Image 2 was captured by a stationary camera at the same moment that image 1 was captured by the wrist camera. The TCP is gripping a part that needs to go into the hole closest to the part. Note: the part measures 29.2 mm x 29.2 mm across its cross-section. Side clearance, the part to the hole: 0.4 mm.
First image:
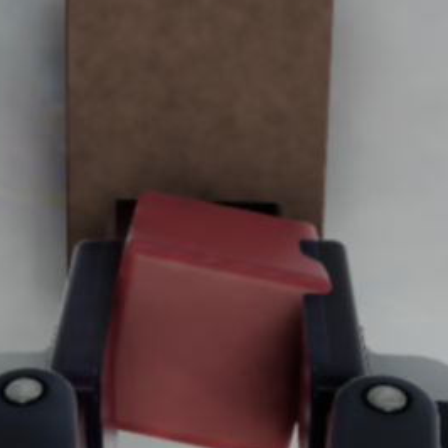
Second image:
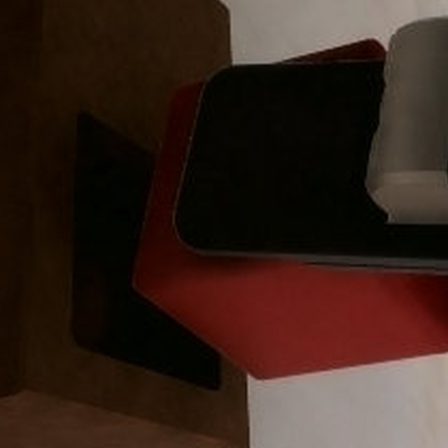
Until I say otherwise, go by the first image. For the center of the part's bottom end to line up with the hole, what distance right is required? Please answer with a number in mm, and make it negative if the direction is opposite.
-3.0
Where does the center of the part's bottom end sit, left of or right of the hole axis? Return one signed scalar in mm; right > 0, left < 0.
3.0
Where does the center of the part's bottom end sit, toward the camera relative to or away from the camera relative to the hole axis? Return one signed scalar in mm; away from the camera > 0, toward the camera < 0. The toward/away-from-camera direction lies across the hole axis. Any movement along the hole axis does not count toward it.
-2.0
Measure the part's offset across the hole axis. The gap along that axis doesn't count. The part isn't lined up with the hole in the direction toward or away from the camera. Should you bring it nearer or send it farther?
Farther
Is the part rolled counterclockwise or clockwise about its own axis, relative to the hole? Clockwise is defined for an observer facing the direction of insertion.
clockwise
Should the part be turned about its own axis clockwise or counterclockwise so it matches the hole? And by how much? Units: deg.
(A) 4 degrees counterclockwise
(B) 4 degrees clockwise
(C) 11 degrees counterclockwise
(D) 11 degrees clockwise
C
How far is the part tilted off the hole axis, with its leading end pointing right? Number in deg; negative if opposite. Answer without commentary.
0
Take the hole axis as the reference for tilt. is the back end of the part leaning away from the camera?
yes
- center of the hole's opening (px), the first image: [192, 285]
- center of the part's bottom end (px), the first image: [210, 286]
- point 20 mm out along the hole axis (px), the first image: [188, 319]
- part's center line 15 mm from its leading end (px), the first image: [209, 320]
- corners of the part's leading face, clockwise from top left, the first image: [141, 186], [316, 222], [276, 382], [108, 347]
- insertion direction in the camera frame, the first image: [0.08, -0.20, 0.98]
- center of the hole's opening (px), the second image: [153, 257]
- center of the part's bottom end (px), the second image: [212, 238]
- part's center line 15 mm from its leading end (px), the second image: [316, 217]
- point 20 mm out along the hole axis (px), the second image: [291, 216]
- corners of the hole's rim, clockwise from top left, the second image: [77, 106], [214, 192], [221, 393], [70, 343]
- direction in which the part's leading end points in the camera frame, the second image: [-0.94, 0.19, 0.28]
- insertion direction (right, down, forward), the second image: [-0.93, 0.27, 0.25]
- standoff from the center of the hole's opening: 6.9 mm
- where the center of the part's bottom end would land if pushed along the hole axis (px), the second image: [167, 251]
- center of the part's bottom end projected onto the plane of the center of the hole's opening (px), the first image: [210, 275]
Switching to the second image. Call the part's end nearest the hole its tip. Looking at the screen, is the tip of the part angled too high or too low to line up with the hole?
Too high
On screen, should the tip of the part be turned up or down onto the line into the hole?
down
